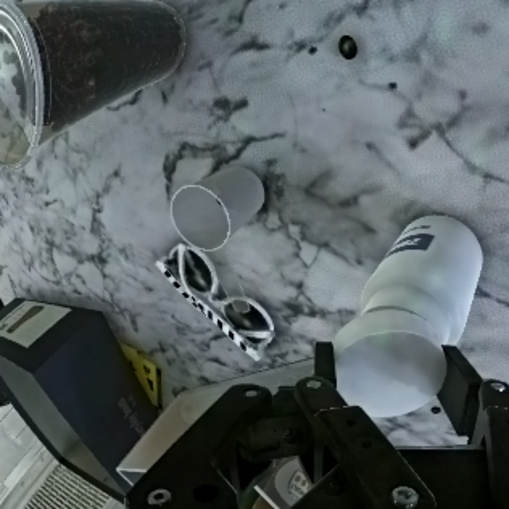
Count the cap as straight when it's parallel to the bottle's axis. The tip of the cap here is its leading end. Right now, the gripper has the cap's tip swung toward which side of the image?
Left

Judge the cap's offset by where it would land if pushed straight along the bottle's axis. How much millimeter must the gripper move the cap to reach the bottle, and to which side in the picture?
2.3 mm to the right

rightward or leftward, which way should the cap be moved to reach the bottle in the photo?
rightward

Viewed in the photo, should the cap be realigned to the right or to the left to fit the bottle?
Right

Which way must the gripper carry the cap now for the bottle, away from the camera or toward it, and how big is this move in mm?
Away from the camera, 3.4 mm.

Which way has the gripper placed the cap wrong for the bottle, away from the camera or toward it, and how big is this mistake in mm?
Toward the camera, 3.4 mm.

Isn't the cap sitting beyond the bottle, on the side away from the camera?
No

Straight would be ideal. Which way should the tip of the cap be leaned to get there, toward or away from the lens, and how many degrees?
Toward the lens, 8.7°

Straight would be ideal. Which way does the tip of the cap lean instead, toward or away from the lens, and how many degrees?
Away from the lens, 8.7°
